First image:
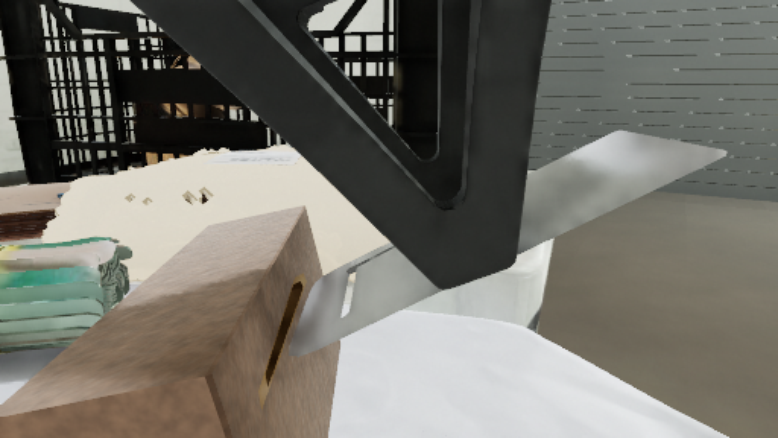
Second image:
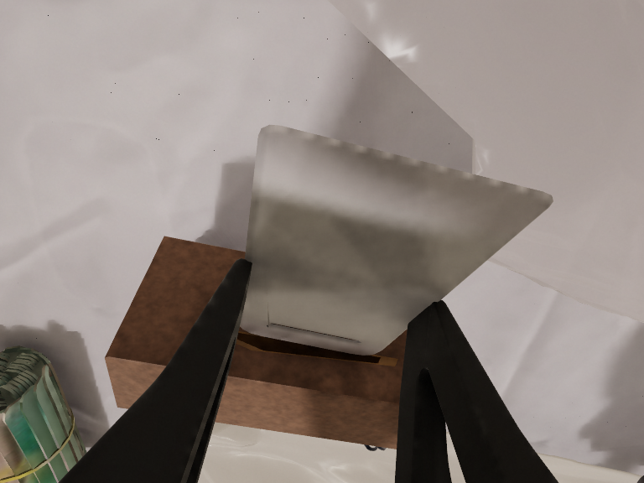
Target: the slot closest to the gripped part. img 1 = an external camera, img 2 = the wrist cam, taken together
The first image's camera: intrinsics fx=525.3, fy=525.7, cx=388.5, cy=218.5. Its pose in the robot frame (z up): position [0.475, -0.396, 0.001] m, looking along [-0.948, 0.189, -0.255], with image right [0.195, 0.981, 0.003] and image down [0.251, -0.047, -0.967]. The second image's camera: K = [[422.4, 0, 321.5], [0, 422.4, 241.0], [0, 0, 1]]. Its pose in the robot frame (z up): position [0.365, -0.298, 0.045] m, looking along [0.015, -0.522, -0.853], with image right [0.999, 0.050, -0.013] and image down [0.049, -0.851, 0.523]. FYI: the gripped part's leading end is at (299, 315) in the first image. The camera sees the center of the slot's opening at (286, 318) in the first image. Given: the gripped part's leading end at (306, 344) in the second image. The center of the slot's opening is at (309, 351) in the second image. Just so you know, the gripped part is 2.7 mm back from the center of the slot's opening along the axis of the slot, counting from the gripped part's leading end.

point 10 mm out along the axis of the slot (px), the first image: (330, 309)
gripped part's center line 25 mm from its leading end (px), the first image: (398, 267)
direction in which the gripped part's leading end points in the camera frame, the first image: [-0.89, 0.44, 0.11]
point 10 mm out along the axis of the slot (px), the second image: (315, 333)
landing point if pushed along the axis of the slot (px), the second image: (304, 349)
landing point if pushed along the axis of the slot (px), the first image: (287, 317)
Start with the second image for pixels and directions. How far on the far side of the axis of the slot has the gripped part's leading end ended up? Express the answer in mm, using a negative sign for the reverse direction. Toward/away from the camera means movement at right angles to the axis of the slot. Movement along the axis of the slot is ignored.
0.2
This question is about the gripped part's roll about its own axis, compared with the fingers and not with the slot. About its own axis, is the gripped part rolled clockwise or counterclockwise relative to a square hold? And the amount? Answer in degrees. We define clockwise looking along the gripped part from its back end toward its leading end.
1 degree clockwise
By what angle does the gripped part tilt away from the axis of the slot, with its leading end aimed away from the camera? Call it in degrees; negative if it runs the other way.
15
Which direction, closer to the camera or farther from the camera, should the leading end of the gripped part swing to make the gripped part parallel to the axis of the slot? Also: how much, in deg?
15 degrees closer
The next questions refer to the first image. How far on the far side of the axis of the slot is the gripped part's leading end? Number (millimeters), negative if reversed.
1.5
